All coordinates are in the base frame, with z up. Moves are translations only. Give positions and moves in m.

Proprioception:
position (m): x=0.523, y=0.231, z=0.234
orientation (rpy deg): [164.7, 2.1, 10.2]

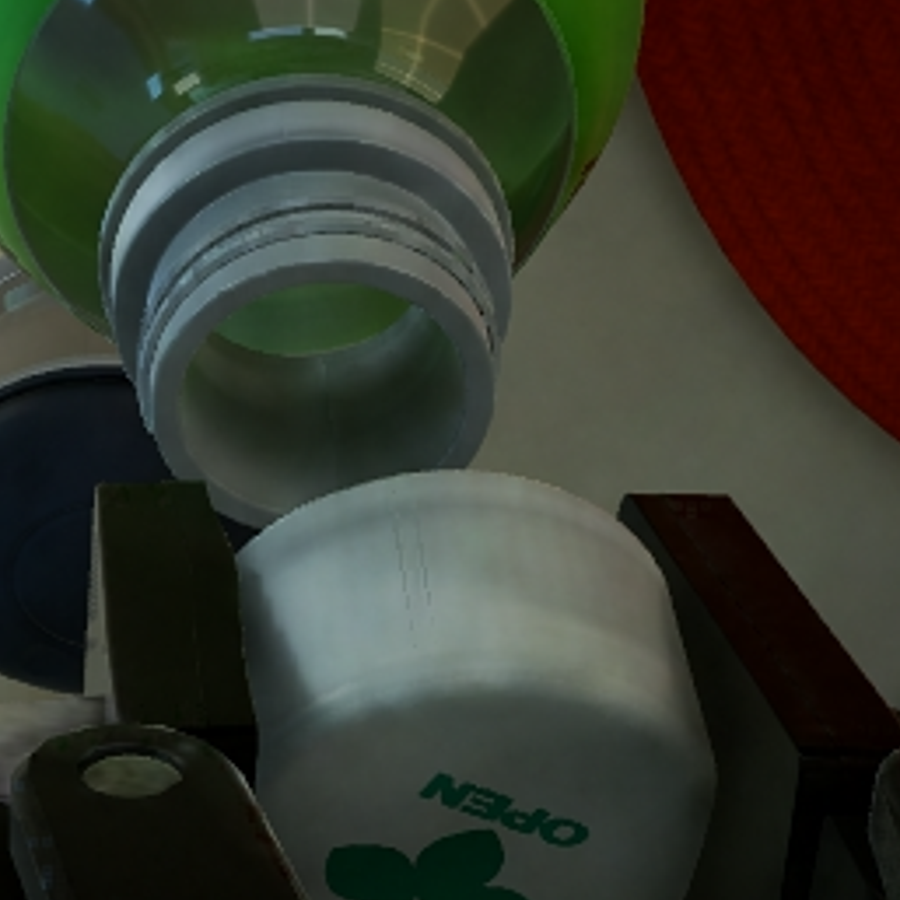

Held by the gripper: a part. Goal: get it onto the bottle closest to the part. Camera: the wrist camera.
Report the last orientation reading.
[164.7, 2.1, 10.2]

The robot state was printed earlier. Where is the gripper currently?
x=0.523, y=0.231, z=0.234

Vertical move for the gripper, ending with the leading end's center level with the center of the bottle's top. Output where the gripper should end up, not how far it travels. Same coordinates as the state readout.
x=0.523, y=0.231, z=0.199

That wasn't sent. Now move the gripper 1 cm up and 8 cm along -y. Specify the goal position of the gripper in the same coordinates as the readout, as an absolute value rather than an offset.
x=0.523, y=0.151, z=0.244
